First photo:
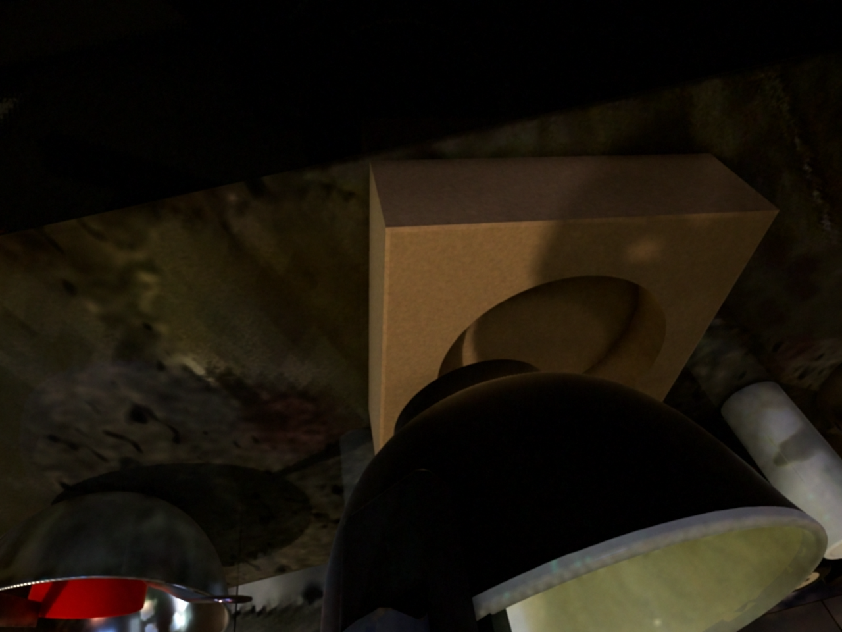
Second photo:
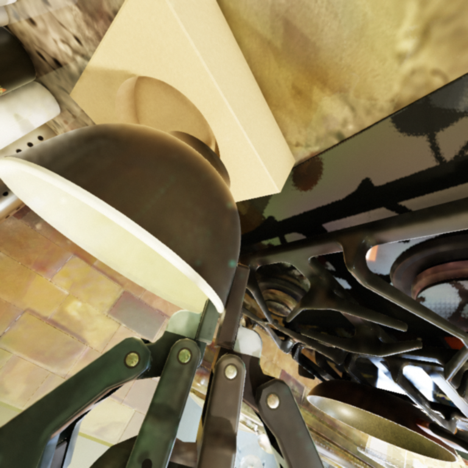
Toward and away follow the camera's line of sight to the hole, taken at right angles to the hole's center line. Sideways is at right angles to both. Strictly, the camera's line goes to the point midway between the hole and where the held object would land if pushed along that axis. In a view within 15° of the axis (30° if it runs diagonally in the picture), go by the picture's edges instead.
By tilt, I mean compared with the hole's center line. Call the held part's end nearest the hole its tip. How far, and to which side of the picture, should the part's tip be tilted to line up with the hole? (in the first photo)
5° to the right
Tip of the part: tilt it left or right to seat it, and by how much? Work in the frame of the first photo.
Right by 5°
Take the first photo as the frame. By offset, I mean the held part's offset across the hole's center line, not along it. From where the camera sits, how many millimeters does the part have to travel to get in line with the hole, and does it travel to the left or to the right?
31 mm, to the right
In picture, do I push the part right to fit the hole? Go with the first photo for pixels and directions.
Yes
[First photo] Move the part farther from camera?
Yes
